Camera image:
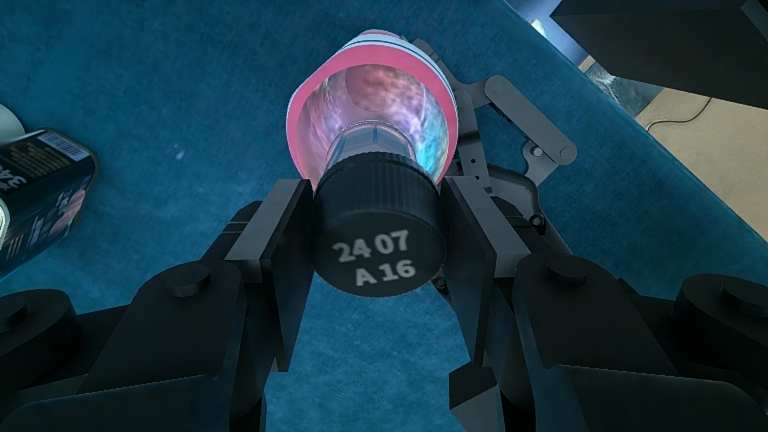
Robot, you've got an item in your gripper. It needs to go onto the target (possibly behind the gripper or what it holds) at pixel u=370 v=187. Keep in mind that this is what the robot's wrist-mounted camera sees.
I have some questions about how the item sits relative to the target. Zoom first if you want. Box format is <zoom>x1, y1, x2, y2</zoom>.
<zoom>290, 110, 470, 290</zoom>
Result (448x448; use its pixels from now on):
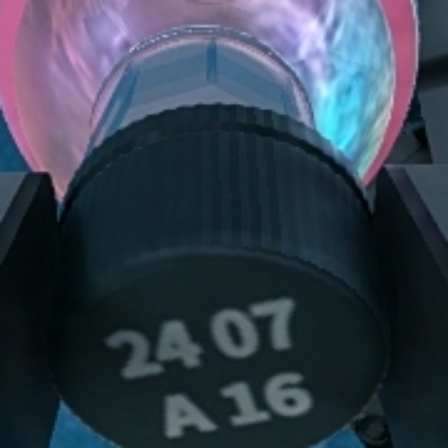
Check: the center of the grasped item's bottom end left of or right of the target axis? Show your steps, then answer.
Leading end at (216, 232), target at (201, 192)
Gap along the axis ≈ 5.6 mm
Pushed straight on, it lands at (216, 210)
Its miss has a component of 15.3 px right
Scale that way ≈ 9.51 px/mm
Offset = 15.3 / 9.51 = 1.6 mm
Answer: right
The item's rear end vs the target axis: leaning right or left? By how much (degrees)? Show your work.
Leading end at (216, 232)
10 mm back along its center line: (217, 302)
If it were straight, that would be at (216, 277)
The difference has a component of 1.3 px right
At about 10.86 px/mm, that's 1.3 / 10.86 = 0.1 mm
Its rear end leans asin(0.1 / 10) = 1° that way, so its leading end points left
Answer: 1 deg right
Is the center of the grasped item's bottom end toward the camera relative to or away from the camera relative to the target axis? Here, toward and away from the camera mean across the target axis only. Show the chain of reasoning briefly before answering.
Leading end at (216, 232), target at (201, 192)
Gap along the axis ≈ 5.6 mm
Pushed straight on, it lands at (216, 210)
Its miss has a component of 17.9 px away from the camera
Scale that way ≈ 8.79 px/mm
Offset = 17.9 / 8.79 = 2.0 mm
Answer: away
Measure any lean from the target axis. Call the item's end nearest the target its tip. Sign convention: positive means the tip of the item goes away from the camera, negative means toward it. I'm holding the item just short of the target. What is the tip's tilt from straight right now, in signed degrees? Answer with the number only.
-17
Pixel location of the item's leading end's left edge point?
(60, 231)
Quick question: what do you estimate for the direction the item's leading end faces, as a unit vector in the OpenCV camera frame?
[-0.03, -0.68, 0.73]
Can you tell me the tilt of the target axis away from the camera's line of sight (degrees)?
22
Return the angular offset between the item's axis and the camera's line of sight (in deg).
41
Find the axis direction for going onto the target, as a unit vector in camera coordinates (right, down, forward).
[-0.02, -0.44, 0.90]
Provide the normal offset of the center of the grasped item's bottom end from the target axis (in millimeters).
2.6
